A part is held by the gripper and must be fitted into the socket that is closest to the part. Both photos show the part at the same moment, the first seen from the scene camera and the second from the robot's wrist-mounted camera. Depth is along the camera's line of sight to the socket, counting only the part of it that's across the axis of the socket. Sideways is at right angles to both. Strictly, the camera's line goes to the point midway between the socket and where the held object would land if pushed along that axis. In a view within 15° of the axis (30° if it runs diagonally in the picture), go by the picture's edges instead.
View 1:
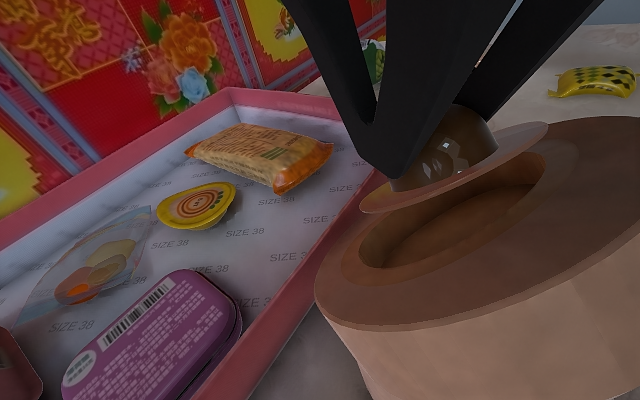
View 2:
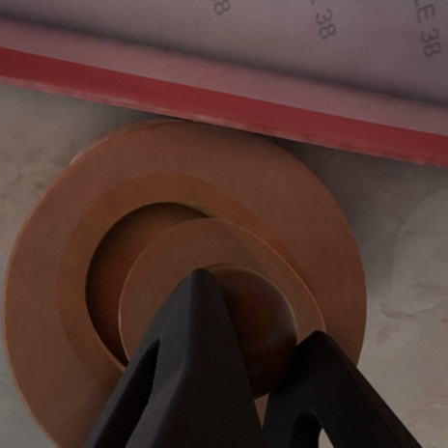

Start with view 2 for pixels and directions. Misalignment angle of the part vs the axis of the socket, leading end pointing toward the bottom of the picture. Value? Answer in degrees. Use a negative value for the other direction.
-1
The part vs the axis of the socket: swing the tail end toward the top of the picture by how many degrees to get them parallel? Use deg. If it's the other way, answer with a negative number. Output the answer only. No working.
1
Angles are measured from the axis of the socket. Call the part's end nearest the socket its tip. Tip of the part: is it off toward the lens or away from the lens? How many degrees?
Toward the lens, 7°
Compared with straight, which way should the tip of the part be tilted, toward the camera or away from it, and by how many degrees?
Away from the camera, 7°
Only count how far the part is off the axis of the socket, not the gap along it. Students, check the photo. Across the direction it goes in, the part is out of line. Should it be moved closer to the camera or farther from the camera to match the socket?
Closer
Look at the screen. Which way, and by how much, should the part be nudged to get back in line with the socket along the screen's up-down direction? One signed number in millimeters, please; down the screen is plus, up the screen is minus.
-1.2 mm
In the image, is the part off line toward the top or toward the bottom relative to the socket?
Toward the bottom
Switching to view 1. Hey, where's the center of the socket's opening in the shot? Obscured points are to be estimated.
(439, 206)
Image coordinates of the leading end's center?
(443, 169)
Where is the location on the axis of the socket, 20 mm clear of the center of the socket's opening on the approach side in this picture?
(400, 144)
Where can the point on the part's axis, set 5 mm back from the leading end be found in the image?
(435, 152)
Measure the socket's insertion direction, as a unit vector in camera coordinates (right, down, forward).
[0.56, 0.82, 0.13]
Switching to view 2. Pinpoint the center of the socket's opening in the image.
(198, 304)
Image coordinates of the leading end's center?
(230, 326)
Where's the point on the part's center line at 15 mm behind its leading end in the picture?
(260, 343)
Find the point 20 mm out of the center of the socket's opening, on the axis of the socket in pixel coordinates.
(222, 315)
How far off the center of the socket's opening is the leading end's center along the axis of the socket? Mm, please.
7.6 mm
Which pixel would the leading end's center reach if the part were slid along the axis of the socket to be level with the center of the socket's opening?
(221, 321)
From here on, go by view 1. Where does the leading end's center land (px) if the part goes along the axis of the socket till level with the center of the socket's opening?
(457, 192)
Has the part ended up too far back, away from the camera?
Yes
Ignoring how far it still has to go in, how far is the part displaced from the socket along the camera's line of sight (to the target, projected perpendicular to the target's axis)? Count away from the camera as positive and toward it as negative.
+3.0 mm
